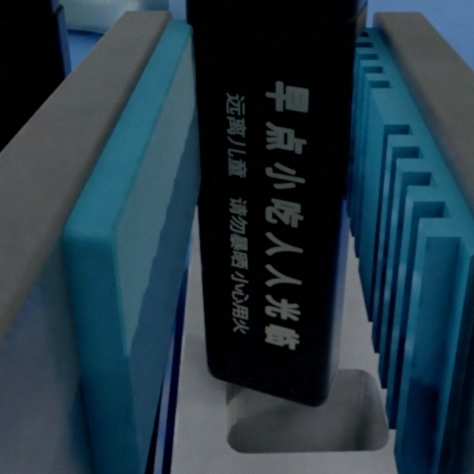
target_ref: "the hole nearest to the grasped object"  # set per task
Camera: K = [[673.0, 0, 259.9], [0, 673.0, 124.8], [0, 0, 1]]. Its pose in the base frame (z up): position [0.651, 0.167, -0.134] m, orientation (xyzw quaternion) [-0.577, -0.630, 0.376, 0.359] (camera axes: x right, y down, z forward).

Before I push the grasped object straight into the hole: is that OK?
No. Tilt the grasped object's tail end 2 degrees to the far side, pivoting on its leading end. Twist it 22 degrees counterclockwise, as seen from its tail end. Shift the grasped object 5 mm right and 5 mm to the near side. Then guide it straight in.
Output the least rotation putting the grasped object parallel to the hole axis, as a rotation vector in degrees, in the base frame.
[-1, -2, 0]
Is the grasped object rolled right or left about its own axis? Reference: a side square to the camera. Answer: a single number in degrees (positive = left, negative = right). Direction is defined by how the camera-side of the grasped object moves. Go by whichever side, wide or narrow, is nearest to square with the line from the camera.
18
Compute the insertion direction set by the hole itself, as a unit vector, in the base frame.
[0.00, 0.00, -1.00]
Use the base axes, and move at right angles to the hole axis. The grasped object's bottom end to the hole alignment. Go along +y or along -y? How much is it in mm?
+y, 5 mm
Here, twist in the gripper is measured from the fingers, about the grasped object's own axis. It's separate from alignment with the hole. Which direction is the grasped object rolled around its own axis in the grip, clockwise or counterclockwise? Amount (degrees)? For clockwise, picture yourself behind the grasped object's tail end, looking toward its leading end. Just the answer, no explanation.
Clockwise, 19 degrees
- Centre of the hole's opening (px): (304, 408)
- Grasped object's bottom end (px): (273, 368)
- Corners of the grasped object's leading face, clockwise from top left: (227, 329), (341, 360), (324, 414), (202, 378)
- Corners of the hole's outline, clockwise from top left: (226, 371), (374, 368), (393, 450), (225, 454)
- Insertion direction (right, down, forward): [-0.02, 0.89, 0.46]
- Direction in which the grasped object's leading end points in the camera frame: [0.00, 0.87, 0.50]
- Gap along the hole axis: 2 mm
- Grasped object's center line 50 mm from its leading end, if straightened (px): (283, 85)
